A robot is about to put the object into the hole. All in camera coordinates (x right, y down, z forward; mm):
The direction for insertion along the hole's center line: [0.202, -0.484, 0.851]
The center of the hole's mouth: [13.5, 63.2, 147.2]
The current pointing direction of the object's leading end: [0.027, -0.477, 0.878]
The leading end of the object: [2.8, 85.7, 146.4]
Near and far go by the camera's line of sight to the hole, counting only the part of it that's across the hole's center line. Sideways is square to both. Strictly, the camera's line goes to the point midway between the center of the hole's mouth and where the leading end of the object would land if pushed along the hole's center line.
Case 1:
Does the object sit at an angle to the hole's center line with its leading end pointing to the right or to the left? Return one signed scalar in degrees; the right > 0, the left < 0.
-10

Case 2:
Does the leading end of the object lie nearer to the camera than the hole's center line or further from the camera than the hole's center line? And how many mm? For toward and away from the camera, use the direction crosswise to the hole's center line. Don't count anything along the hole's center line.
further, 19.7 mm

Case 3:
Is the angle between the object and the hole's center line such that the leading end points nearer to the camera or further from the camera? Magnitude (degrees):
further, 2 degrees

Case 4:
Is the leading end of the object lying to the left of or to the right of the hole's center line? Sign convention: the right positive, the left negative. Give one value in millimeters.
-6.6
